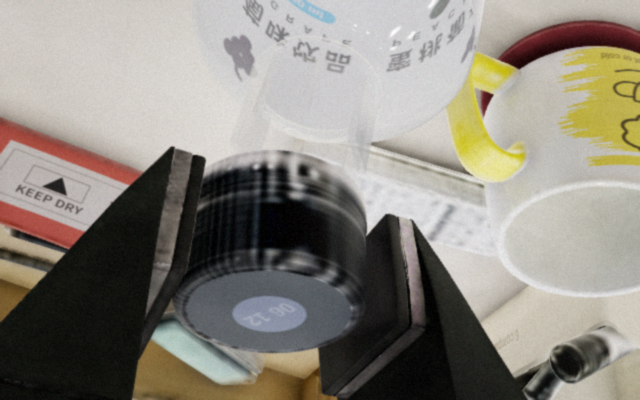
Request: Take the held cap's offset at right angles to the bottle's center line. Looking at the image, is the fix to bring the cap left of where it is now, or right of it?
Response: The fix is to bring it right.
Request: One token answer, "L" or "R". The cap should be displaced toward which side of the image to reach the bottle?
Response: R
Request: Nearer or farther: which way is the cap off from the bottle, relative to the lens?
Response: Nearer
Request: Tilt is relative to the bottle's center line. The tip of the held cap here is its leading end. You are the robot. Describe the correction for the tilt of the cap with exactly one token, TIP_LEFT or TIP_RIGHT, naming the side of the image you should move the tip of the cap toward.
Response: TIP_RIGHT
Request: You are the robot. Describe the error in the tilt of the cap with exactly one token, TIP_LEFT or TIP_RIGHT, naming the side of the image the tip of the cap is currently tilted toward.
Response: TIP_LEFT
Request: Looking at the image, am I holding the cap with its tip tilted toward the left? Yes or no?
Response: Yes
